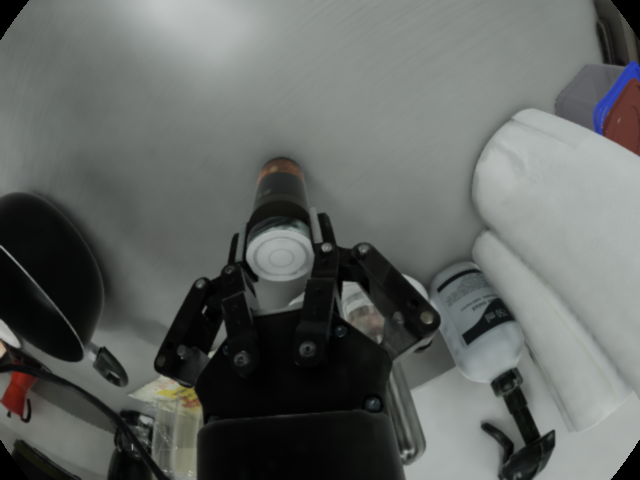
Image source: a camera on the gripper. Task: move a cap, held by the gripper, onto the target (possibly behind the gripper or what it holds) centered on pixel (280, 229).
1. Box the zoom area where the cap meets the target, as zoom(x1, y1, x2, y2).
zoom(200, 140, 340, 280)
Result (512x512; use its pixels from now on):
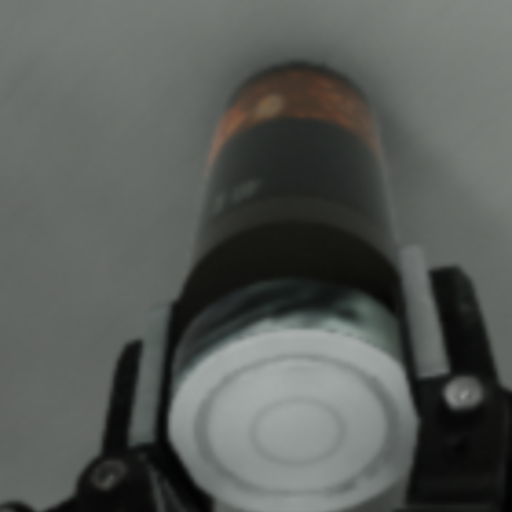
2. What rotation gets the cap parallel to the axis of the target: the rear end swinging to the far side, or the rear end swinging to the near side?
near side
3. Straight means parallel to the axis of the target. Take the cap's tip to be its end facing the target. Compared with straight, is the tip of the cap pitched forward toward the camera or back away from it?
The tip is pitched forward toward the camera.
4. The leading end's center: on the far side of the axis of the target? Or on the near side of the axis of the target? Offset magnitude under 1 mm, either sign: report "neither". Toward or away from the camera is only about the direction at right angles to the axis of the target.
far side
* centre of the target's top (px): [294, 327]
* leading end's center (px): [294, 378]
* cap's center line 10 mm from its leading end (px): [297, 420]
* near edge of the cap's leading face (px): [296, 278]
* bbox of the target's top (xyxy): [176, 221, 411, 419]
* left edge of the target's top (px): [175, 326]
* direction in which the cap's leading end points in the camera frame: [-0.15, -0.66, 0.74]
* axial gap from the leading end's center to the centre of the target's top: 8.1 mm
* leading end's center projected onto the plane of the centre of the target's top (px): [294, 350]
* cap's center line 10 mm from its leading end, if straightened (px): [294, 416]
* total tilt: 6 deg
